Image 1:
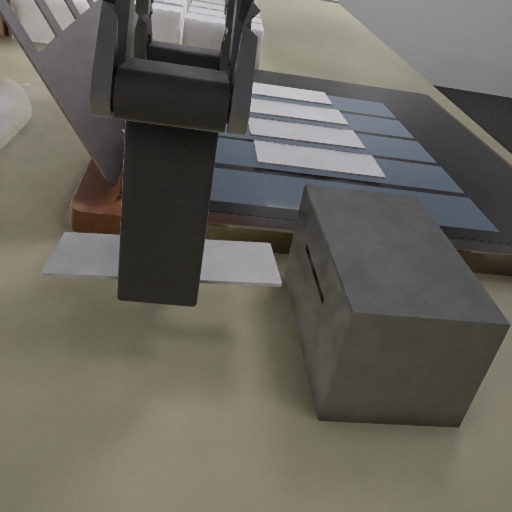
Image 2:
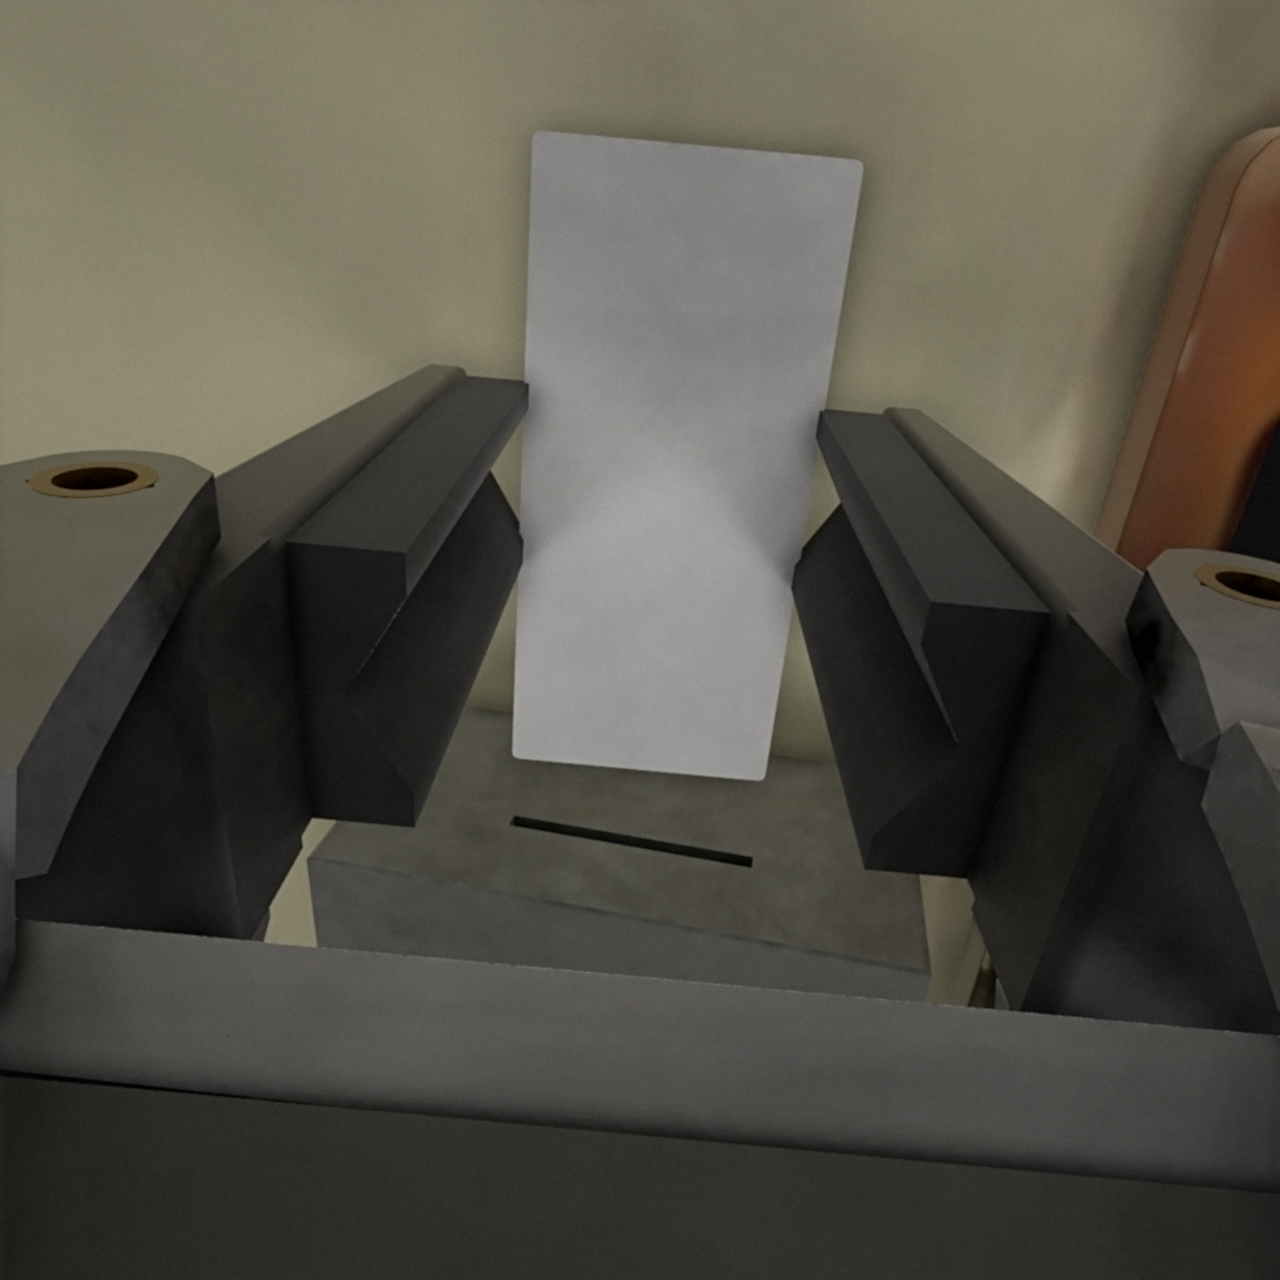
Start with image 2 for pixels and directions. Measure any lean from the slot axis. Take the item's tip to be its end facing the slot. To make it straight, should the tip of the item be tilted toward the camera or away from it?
The tip should be tilted 3° away from the camera.

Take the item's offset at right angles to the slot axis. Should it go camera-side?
No.

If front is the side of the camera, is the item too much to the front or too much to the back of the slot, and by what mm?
Too much to the front, 1.7 mm.

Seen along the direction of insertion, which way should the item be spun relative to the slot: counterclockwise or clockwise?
It should be spun clockwise.
